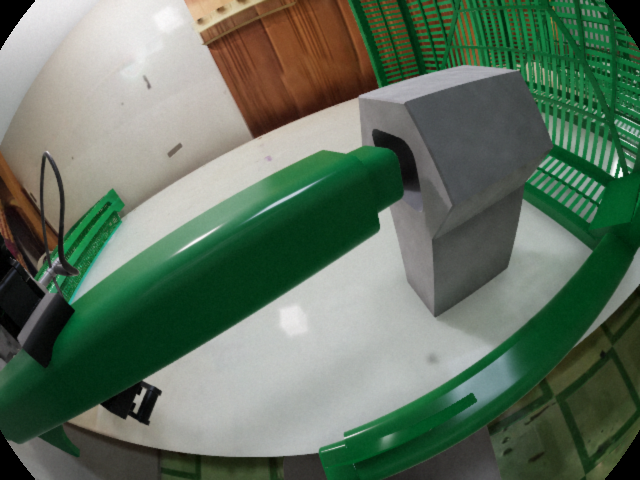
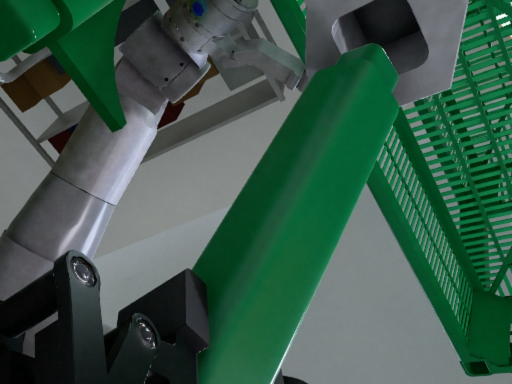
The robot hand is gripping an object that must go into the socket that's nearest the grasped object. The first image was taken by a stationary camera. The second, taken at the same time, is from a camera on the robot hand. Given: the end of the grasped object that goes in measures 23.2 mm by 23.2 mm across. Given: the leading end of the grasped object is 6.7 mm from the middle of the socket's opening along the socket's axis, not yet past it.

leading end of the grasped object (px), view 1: (383, 170)
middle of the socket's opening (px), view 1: (396, 169)
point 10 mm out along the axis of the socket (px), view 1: (370, 181)
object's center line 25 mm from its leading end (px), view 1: (314, 208)
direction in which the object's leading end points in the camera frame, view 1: [0.82, -0.51, 0.27]
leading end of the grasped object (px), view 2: (369, 67)
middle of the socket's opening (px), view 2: (379, 42)
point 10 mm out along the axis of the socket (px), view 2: (375, 55)
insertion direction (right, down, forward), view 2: [0.28, -0.61, 0.74]
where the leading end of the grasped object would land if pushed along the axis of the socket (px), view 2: (372, 58)
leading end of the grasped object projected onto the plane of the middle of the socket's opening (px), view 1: (401, 162)
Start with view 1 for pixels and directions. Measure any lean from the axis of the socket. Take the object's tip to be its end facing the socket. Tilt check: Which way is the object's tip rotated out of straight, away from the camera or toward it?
The tip is rotated 16° away from the camera.
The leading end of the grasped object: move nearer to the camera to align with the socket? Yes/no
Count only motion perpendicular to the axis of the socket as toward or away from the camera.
no
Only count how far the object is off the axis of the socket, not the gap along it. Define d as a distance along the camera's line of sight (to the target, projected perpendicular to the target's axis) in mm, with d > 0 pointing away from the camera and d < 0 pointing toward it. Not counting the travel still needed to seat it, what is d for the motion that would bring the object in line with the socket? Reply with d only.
6
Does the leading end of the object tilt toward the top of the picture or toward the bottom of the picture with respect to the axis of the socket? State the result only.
up
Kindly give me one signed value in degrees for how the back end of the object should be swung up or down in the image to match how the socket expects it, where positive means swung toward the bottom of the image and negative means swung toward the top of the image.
-3°
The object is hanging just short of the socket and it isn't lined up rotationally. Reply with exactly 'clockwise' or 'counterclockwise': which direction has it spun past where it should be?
counterclockwise
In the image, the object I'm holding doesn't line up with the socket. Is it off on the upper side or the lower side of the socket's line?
upper
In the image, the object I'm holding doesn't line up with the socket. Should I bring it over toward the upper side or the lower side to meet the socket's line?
lower
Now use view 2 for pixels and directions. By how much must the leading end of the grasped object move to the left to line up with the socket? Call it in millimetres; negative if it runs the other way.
-1
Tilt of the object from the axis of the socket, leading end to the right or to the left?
right
